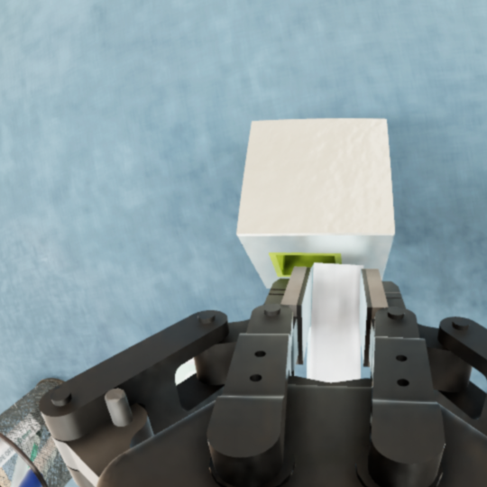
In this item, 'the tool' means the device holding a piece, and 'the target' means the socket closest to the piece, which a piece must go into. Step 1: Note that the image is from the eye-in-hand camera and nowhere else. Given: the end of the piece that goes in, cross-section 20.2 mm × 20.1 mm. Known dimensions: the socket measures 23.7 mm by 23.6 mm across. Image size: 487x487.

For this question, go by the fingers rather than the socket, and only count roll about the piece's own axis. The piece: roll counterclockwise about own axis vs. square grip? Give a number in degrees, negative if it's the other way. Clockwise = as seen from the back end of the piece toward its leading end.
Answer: -9
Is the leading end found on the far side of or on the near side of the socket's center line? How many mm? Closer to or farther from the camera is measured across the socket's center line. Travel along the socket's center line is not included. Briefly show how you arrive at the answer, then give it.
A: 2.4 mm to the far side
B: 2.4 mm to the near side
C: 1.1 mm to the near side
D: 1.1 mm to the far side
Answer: Leading end at (335, 269), socket at (307, 265)
Gap along the axis ≈ 2.2 mm
Pushed straight in, it lands at (335, 264)
Its miss has a component of 2.1 px to the near side
Scale that way ≈ 0.87 px/mm
Offset = 2.1 / 0.87 = 2.4 mm
Answer: B
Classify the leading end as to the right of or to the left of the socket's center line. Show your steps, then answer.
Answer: Leading end at (335, 269), socket at (307, 265)
Gap along the axis ≈ 2.2 mm
Pushed straight in, it lands at (335, 264)
Its miss has a component of 28.0 px right
Scale that way ≈ 2.41 px/mm
Offset = 28.0 / 2.41 = 11.6 mm
Answer: right
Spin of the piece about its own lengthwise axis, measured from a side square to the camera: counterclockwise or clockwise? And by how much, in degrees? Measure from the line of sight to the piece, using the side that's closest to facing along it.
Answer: clockwise, 8°
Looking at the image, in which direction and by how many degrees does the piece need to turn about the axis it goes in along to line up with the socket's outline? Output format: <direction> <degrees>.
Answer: counterclockwise 9
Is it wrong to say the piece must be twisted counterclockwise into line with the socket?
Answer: No
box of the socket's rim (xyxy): [274, 254, 335, 275]
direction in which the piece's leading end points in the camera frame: [0.00, -0.94, 0.35]
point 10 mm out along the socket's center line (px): (306, 288)
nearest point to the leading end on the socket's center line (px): (307, 270)
